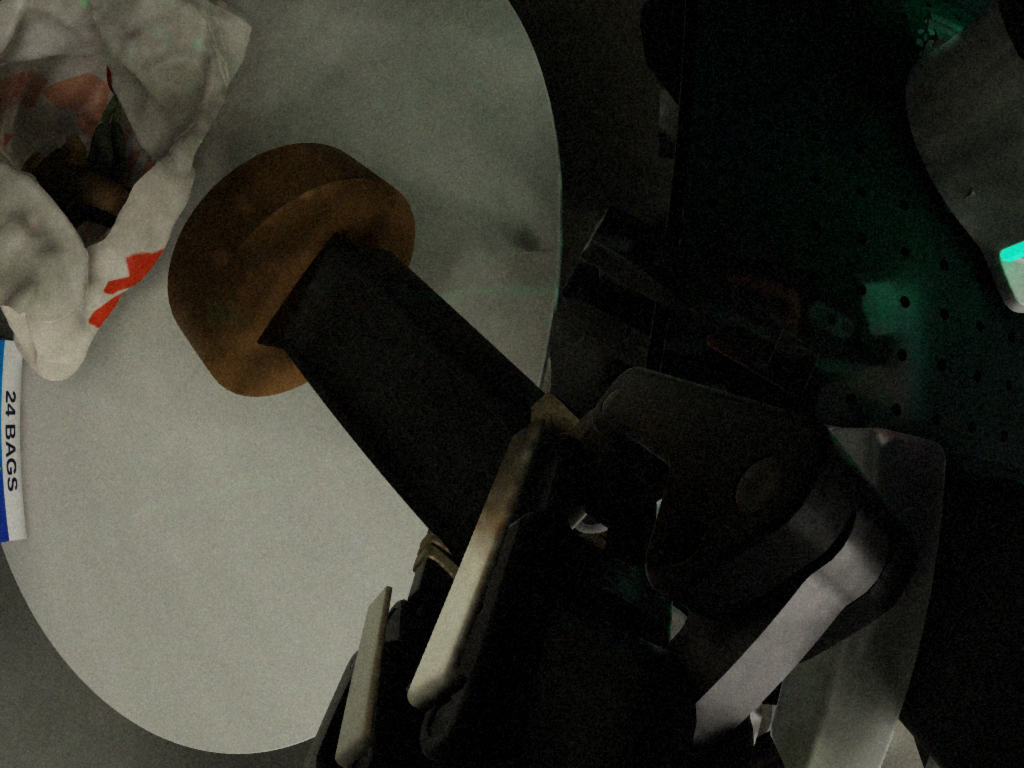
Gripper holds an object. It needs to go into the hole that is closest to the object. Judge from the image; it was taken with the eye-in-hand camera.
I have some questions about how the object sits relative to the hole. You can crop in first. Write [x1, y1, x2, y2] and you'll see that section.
[180, 110, 630, 560]
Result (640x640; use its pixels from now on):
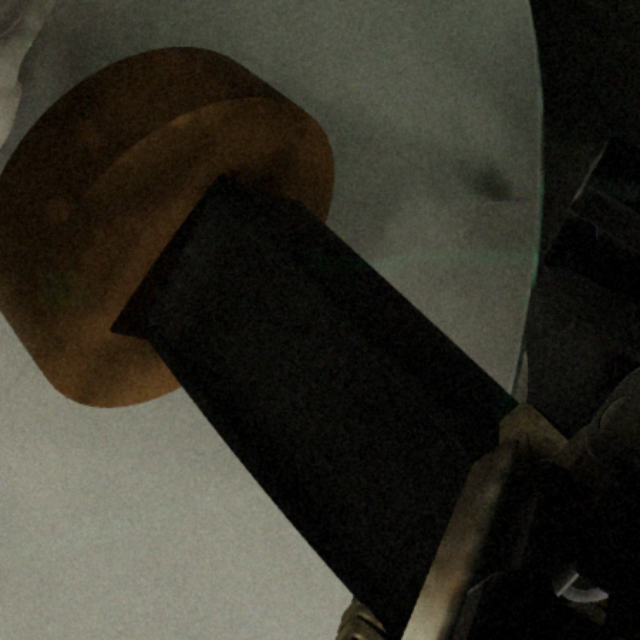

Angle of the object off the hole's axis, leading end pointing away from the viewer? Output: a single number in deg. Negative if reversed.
6

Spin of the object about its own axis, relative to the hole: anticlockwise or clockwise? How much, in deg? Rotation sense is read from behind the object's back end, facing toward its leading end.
Anticlockwise, 15°

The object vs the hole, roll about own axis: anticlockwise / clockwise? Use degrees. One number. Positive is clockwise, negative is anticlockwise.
-15

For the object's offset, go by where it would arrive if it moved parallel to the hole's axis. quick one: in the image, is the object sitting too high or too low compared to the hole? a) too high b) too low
a

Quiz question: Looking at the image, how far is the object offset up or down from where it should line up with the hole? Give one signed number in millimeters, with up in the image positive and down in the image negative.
+4.8 mm

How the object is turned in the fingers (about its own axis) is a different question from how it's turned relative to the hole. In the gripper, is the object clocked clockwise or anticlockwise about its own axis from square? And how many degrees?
Anticlockwise, 4°

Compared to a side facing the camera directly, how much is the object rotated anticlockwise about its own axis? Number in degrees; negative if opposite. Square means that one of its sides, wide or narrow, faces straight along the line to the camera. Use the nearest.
29

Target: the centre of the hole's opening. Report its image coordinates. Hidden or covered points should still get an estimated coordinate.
(198, 267)

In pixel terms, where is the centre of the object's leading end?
(214, 259)

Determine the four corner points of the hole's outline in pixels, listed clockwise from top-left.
(221, 171), (283, 211), (182, 347), (107, 331)

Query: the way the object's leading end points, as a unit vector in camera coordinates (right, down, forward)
[-0.69, -0.65, 0.31]

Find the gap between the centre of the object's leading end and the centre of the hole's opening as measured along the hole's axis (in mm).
2.1 mm

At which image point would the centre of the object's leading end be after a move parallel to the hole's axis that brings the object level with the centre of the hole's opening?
(210, 255)

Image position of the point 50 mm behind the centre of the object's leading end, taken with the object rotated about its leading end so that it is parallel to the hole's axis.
(334, 374)
